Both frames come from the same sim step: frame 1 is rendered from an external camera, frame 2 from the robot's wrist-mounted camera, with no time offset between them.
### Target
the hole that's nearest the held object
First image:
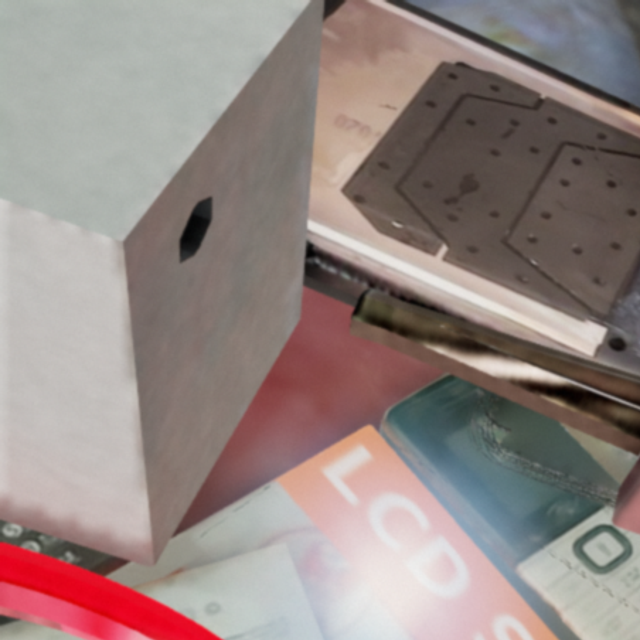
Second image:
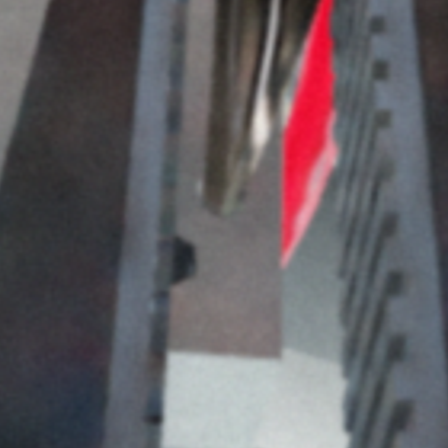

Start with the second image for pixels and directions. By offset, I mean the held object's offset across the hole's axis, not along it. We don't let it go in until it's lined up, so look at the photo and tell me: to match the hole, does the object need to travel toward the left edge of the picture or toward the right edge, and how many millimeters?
Toward the left edge, 5 mm
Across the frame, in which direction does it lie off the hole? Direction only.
right
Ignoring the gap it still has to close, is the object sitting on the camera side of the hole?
Yes
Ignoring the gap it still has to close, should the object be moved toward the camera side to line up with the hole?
No
